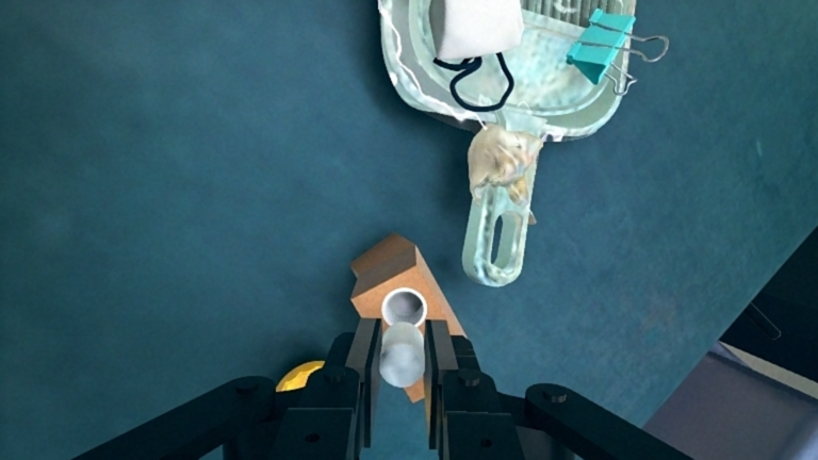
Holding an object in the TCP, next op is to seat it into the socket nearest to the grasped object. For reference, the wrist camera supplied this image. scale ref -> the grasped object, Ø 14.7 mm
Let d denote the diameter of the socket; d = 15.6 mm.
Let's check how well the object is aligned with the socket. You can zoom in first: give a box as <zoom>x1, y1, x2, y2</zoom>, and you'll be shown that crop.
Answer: <zoom>340, 250, 480, 390</zoom>
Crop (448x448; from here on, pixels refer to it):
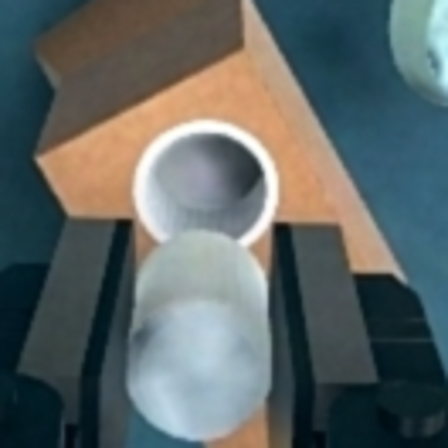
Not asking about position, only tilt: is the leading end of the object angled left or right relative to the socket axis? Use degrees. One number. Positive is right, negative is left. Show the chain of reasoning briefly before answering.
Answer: Leading end at [200, 290]
20 mm back along its center line: [198, 368]
If it were straight, that would be at [197, 378]
The difference has a component of 0.6 px right
At about 10.18 px/mm, that's 0.6 / 10.18 = 0.1 mm
Its rear end leans asin(0.1 / 20) = 0° that way
Answer: 0
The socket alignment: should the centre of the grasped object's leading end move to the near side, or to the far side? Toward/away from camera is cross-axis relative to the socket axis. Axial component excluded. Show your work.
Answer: Leading end at [200, 290], socket at [206, 190]
Gap along the axis ≈ 26.1 mm
Pushed straight in, it lands at [204, 202]
Its miss has a component of 12.0 px to the far side
Scale that way ≈ 7.42 px/mm
Offset = 12.0 / 7.42 = 1.6 mm
Answer: near side
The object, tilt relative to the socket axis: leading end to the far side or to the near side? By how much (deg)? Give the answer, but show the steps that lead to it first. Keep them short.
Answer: If it were straight, the object would be seen about 25° from end-on
It's seen about 22° from end-on
Its rear end leans 25 - 22 = 3° to the near side, so its leading end points to the far side
Answer: 3° to the far side
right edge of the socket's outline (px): [267, 192]
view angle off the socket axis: 21°
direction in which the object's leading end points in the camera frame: [0.00, -0.15, 0.99]
